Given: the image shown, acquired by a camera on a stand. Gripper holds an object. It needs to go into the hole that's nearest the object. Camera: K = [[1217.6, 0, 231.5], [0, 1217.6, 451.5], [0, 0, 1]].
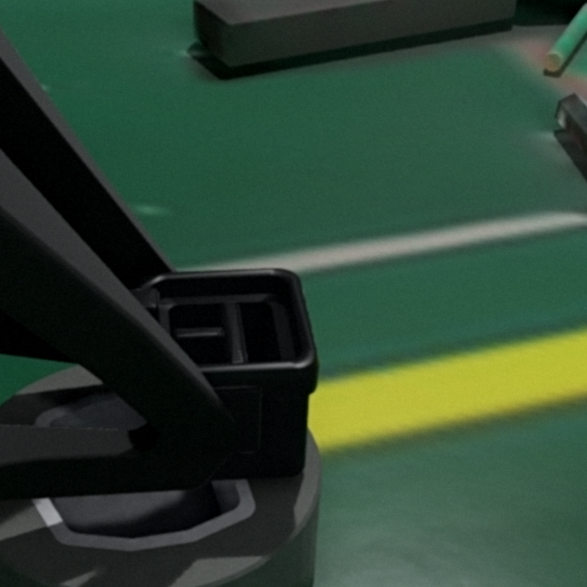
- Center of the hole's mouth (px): x=141, y=462
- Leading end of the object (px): x=223, y=430
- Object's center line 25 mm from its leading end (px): x=223, y=310
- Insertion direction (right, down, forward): [-0.01, 0.75, 0.66]
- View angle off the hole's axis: 48°
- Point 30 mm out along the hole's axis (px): x=133, y=316
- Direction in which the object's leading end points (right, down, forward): [-0.01, 0.76, 0.65]
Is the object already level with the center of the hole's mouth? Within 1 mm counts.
Yes
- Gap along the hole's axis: 0 mm
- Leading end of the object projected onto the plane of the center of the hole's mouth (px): x=223, y=432
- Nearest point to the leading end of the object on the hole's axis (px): x=141, y=460
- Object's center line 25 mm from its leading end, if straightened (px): x=224, y=311
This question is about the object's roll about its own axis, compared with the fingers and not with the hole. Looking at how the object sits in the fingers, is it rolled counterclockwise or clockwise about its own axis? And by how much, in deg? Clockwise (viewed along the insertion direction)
Clockwise, 8°
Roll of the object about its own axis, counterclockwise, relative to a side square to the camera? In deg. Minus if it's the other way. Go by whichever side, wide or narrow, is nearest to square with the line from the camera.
4
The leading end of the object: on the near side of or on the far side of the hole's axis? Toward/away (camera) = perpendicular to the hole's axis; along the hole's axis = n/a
Far side
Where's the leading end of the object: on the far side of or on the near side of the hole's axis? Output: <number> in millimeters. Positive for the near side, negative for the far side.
-7
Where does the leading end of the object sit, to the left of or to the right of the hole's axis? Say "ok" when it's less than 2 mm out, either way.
Right
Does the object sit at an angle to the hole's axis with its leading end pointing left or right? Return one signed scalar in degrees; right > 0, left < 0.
0
